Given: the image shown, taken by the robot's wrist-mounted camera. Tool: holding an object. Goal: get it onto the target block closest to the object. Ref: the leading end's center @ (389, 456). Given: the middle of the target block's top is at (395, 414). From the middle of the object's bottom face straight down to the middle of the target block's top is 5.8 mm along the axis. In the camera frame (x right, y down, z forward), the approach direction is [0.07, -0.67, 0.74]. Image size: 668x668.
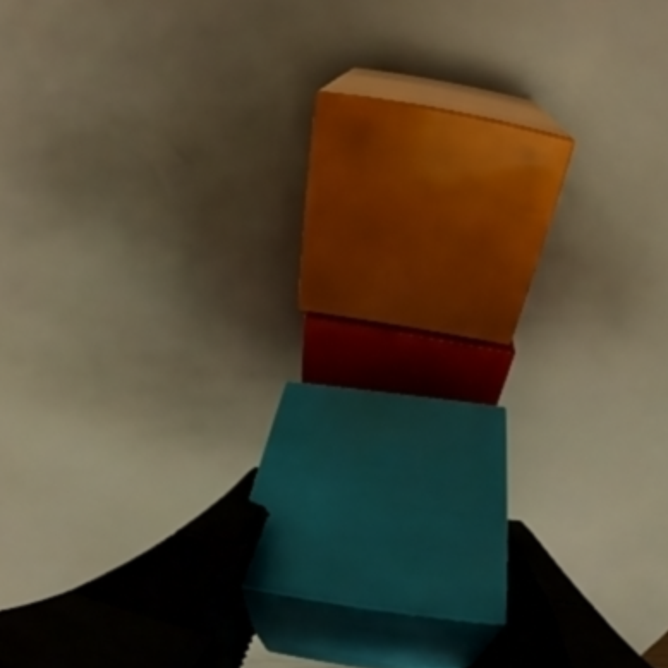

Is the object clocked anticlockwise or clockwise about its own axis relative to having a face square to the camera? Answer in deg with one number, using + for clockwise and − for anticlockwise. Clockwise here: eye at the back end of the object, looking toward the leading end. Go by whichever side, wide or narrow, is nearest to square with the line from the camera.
-2
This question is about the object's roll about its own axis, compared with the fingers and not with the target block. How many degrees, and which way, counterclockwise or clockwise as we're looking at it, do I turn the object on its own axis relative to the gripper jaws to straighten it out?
9 degrees clockwise
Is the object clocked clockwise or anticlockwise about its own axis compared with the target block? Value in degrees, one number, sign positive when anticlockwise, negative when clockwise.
5
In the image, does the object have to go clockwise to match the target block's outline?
Yes.
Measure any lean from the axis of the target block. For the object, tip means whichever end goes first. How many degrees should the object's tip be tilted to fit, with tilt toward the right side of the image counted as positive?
-2°
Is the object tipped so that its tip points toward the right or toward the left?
Its tip points toward the right.
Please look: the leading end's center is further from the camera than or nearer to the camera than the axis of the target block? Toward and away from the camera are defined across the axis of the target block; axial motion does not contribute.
further
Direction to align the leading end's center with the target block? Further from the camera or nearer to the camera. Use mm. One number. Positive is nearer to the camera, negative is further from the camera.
6.3
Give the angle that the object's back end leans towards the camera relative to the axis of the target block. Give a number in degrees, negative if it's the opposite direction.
-10
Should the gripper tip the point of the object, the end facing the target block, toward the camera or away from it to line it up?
Away from it
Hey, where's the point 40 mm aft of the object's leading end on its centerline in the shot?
(362, 646)
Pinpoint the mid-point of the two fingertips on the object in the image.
(377, 535)
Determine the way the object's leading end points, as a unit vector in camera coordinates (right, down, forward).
[0.11, -0.78, 0.62]
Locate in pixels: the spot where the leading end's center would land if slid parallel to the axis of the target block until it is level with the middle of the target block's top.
(391, 436)
